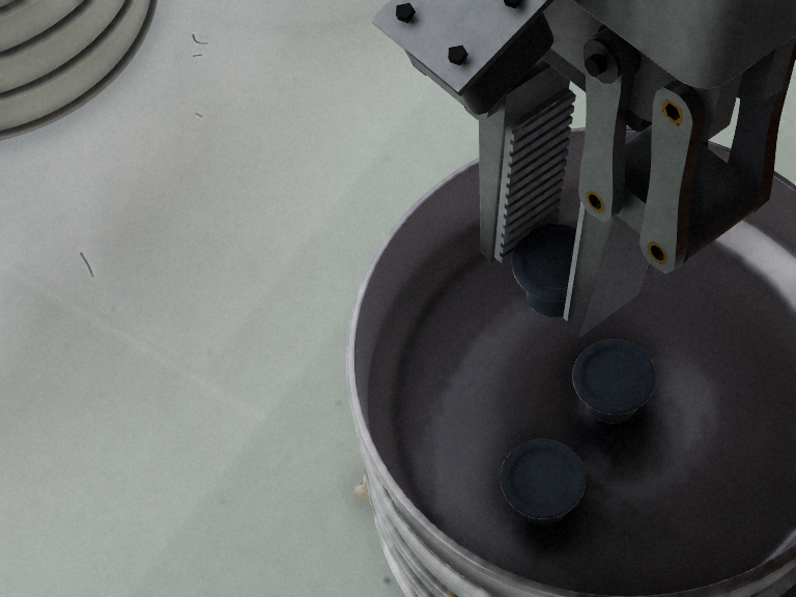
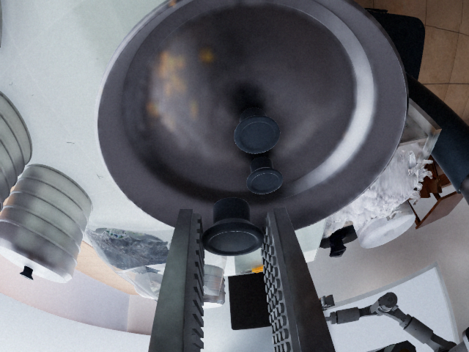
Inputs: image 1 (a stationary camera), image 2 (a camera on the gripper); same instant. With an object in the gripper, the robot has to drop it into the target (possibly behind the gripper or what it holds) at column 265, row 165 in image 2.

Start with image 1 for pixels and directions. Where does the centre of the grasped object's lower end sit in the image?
(555,294)
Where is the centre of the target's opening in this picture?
(616,345)
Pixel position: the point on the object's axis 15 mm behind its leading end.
(556,263)
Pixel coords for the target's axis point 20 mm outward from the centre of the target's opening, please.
(619,310)
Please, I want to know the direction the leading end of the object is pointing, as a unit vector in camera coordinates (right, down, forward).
[0.05, 0.55, 0.83]
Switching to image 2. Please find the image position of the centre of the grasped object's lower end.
(231,208)
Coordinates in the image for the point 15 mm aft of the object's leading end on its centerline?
(232,239)
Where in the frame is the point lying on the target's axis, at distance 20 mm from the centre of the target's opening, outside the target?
(273,200)
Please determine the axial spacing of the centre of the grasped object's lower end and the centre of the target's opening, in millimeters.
18 mm
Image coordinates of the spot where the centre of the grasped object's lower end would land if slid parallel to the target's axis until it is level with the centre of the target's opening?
(228,178)
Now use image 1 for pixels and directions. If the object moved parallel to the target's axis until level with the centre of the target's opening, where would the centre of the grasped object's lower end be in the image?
(554,325)
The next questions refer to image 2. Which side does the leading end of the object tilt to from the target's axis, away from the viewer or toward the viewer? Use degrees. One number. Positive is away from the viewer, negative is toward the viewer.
3
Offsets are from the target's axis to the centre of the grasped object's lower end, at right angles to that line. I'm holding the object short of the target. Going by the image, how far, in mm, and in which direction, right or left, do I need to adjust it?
18 mm, right
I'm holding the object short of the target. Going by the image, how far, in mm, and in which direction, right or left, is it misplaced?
18 mm, left
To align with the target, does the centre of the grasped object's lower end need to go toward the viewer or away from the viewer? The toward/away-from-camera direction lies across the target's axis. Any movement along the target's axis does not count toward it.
Toward
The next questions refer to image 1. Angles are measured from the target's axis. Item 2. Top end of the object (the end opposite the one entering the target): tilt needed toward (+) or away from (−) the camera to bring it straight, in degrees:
3°
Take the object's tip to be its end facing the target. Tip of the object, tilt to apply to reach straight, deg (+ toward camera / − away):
-3°
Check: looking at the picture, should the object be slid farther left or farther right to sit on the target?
Farther right
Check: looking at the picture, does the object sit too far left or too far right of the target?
Too far left
